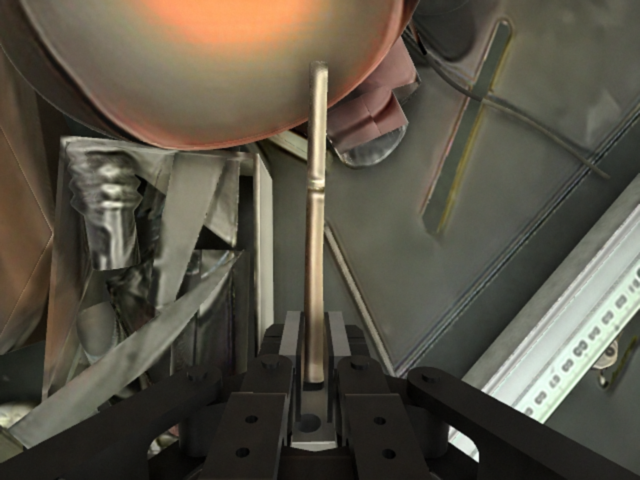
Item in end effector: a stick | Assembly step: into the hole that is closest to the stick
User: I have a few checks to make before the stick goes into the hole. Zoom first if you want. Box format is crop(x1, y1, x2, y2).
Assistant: crop(270, 300, 370, 400)
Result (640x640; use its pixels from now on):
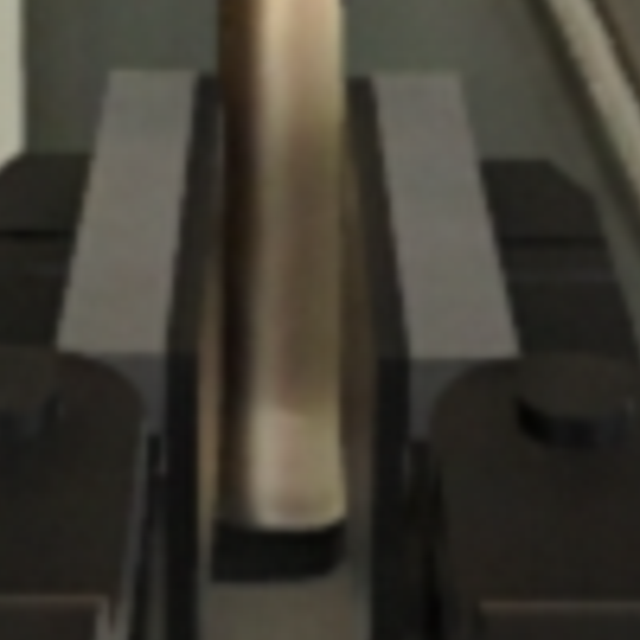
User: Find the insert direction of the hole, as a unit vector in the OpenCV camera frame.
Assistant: [0.01, 0.96, 0.28]
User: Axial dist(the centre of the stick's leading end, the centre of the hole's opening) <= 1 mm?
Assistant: Yes
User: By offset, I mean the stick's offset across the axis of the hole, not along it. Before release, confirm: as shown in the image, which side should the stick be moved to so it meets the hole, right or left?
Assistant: Left
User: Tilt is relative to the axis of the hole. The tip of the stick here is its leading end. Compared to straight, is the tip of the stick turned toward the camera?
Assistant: Yes
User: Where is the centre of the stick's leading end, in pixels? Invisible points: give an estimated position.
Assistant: (278, 509)
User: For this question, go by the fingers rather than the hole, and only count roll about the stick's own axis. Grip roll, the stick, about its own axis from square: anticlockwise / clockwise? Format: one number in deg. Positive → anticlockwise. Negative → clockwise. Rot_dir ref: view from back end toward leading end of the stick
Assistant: 1
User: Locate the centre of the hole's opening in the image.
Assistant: (247, 534)
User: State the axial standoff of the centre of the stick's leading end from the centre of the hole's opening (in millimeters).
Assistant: 0.4
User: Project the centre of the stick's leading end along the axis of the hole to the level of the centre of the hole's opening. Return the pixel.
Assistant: (278, 514)
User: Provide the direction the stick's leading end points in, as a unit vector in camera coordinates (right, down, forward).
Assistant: [-0.02, 0.97, 0.24]
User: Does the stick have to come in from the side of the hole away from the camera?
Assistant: Yes
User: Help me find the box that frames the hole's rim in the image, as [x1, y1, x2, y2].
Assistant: [146, 488, 347, 582]
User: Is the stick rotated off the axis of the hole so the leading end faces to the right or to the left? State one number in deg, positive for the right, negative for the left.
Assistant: -1
